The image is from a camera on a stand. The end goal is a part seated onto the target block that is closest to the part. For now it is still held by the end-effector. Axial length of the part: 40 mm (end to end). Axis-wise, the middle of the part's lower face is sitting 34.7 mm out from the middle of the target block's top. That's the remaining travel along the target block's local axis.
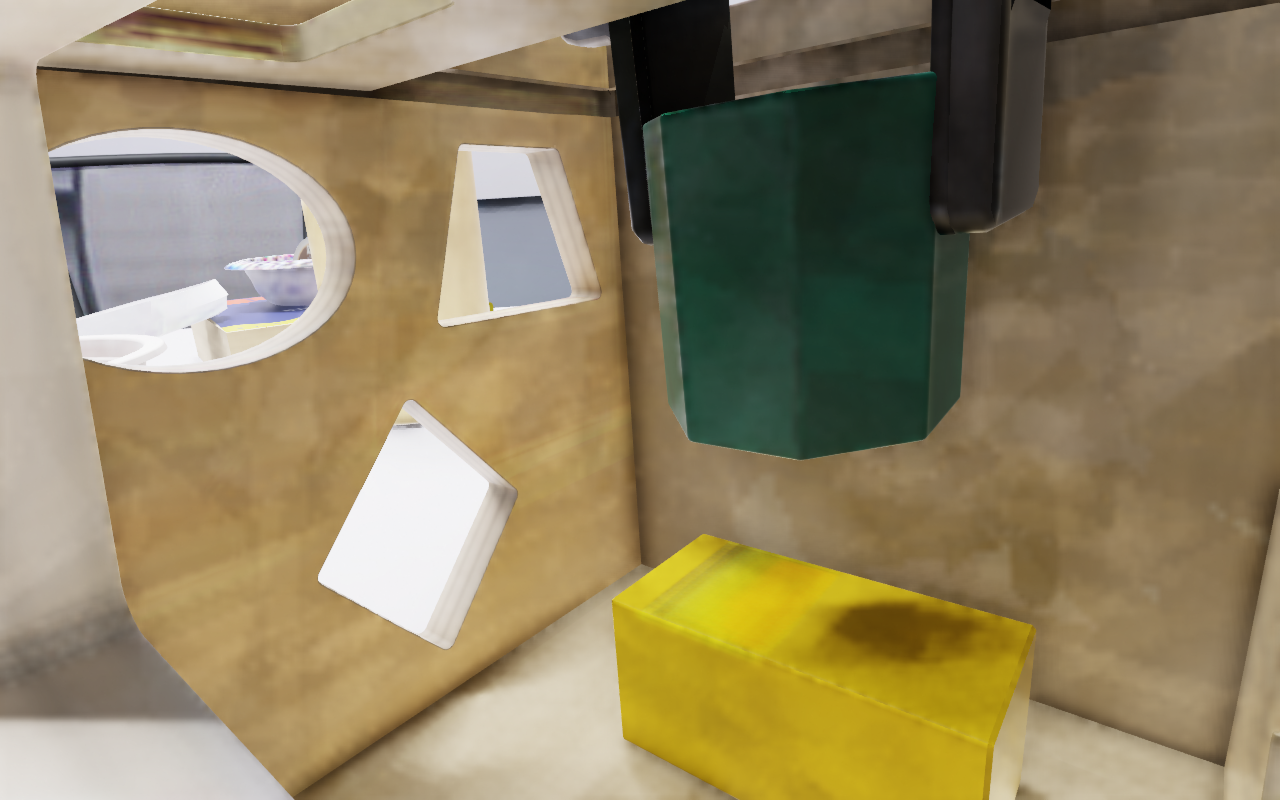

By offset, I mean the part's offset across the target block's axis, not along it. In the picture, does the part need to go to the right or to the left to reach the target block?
It needs to go to the right.

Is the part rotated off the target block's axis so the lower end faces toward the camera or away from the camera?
away

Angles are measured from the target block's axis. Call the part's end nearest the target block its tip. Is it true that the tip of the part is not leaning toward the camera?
Yes

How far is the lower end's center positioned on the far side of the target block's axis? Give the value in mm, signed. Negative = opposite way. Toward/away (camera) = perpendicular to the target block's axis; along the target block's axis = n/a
-2.0

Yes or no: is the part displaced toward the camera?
Yes

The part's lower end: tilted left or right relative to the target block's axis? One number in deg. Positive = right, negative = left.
2

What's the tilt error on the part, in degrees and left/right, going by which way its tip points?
2° right

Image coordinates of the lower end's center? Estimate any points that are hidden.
(806, 402)

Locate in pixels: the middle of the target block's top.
(809, 610)

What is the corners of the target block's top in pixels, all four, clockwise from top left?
(607, 598), (702, 530), (1039, 623), (993, 746)

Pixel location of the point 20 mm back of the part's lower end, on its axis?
(800, 261)

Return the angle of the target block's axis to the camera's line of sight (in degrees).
58

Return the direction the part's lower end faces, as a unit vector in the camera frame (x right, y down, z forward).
[0.12, 0.94, 0.33]

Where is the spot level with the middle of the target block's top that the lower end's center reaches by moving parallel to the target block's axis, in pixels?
(805, 617)

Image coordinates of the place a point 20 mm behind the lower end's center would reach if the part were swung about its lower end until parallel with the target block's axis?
(806, 259)

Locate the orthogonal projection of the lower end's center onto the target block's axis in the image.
(810, 399)
